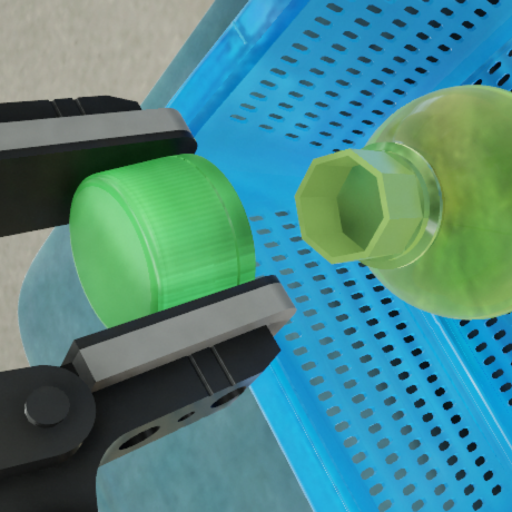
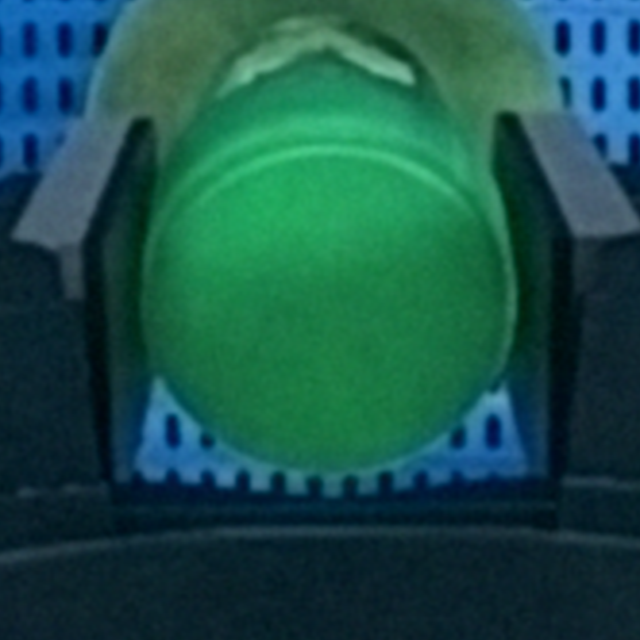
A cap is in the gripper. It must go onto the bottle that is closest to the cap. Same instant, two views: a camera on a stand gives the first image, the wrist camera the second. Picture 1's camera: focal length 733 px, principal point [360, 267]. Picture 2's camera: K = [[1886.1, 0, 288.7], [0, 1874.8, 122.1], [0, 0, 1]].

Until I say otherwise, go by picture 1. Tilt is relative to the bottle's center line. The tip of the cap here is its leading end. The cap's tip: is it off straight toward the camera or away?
Toward, by 12°.
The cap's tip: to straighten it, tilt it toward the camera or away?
Away, by 12°.
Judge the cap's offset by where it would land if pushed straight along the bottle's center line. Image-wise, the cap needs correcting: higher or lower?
Higher
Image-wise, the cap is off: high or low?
Low
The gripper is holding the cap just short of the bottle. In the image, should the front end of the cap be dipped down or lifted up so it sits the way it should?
down
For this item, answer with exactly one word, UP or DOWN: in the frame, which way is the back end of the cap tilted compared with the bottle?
DOWN
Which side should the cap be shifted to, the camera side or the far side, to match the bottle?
The camera side, 5.5 mm.
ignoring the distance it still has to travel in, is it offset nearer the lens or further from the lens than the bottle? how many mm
further from the lens, 5.5 mm
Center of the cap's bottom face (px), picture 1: [203, 238]
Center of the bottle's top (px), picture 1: [340, 207]
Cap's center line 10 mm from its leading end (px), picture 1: [154, 251]
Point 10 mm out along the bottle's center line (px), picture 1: [312, 208]
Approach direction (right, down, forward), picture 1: [0.54, -0.08, 0.83]
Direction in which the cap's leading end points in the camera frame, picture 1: [0.69, -0.25, 0.68]
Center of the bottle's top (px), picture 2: [319, 147]
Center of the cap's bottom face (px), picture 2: [325, 234]
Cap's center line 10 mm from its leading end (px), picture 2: [326, 274]
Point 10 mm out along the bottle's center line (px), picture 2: [318, 148]
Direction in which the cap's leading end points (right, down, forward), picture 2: [0.00, -0.27, 0.96]
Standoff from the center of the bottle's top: 35.7 mm
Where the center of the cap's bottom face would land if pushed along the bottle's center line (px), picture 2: [328, 216]
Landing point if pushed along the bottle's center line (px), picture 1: [320, 230]
